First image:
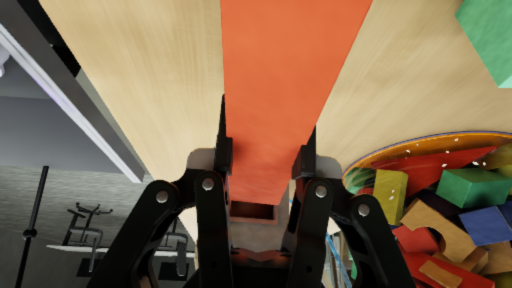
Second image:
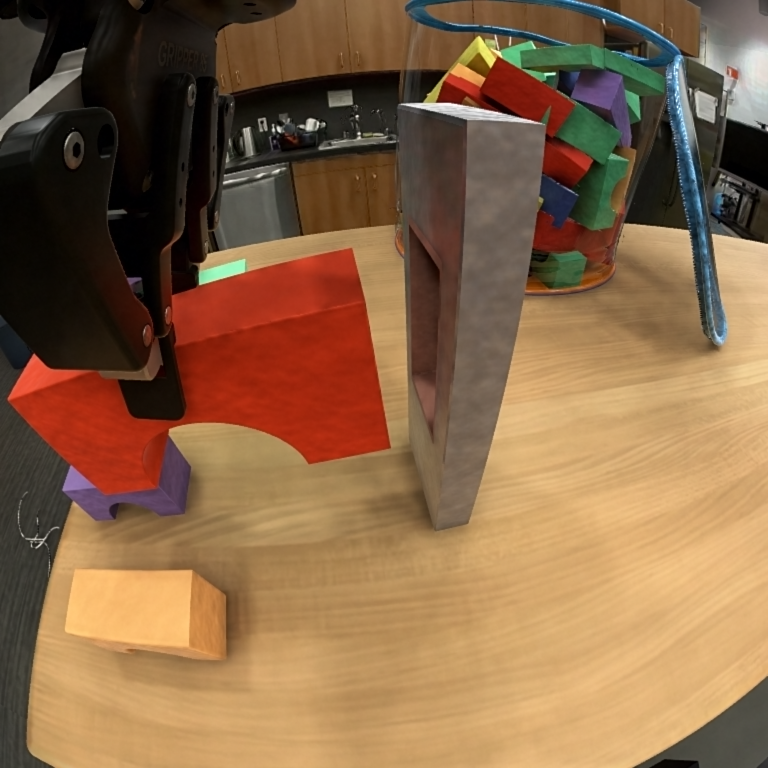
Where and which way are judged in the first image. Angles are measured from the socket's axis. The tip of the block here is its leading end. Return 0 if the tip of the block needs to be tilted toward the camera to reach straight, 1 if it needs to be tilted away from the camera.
1
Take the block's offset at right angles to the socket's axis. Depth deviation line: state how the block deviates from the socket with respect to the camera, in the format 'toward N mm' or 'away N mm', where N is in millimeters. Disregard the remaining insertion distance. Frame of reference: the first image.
away 6.0 mm
